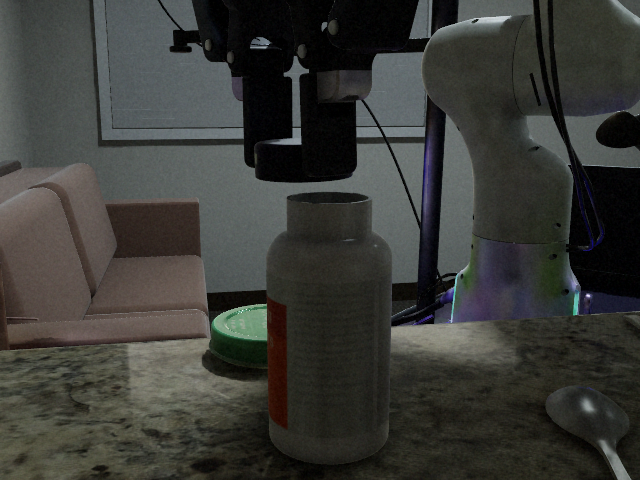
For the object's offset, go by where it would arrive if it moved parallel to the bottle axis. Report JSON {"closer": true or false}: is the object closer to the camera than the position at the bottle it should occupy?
{"closer": false}
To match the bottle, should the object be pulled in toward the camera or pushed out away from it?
Pulled in
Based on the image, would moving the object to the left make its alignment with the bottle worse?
Yes
